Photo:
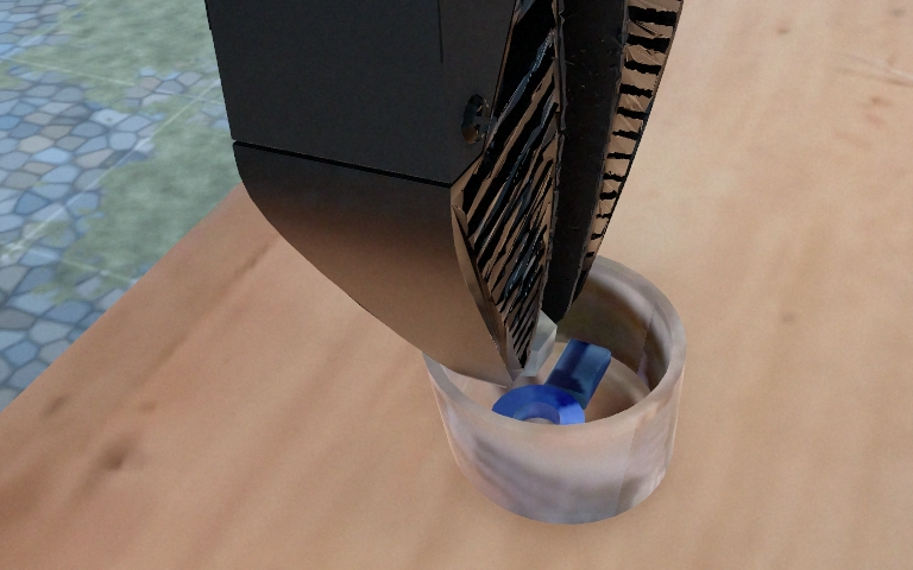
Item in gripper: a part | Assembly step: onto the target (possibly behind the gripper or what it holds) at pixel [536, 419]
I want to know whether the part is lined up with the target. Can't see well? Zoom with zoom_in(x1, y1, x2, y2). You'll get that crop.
zoom_in(320, 300, 580, 560)
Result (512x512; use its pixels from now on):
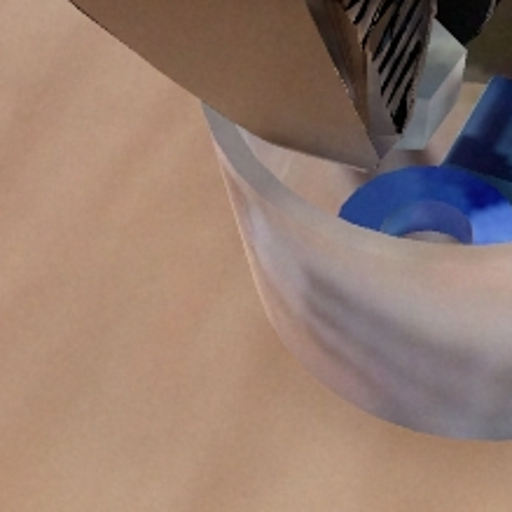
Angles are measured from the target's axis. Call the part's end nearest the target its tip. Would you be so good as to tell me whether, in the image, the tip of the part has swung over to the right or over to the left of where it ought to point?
It has swung 6.3° over to the left.
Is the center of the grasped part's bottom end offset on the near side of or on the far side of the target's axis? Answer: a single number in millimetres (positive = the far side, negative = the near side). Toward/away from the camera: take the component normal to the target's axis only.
-3.7
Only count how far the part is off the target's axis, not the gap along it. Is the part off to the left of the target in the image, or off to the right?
It's off to the left.
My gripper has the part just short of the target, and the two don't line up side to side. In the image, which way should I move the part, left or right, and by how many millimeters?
Right, 4.1 mm
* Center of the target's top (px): (427, 233)
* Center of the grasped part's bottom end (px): (374, 97)
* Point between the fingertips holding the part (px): (373, 88)
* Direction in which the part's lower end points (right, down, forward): [-0.06, 0.78, 0.62]
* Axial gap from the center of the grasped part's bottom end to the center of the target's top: 19.8 mm
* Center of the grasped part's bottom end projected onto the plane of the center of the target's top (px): (378, 267)
